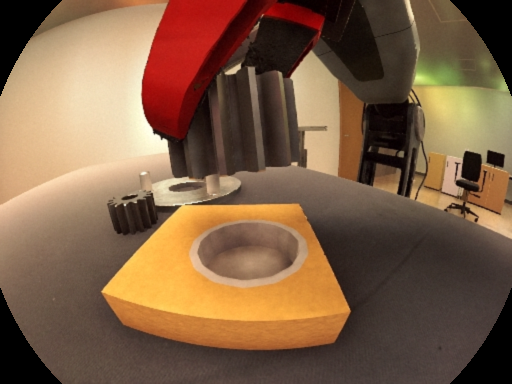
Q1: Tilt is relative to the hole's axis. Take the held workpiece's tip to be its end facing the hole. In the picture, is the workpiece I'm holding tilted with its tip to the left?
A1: No

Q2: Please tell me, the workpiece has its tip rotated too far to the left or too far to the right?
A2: Too far to the right.

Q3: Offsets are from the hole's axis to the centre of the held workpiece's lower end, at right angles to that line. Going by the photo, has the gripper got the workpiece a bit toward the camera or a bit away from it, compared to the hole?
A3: A bit toward the camera, 6.8 mm.

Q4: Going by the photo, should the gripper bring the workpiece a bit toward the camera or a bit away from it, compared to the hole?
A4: A bit away from the camera, 6.8 mm.

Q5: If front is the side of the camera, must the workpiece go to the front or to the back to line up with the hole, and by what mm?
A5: To the back, 6.8 mm.

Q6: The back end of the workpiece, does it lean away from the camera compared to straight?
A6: Yes

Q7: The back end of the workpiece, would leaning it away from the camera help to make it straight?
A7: No

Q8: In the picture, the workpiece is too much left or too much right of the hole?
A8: Too much left

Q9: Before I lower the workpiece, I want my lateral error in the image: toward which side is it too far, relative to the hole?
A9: The left.

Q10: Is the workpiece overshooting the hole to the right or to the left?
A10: left
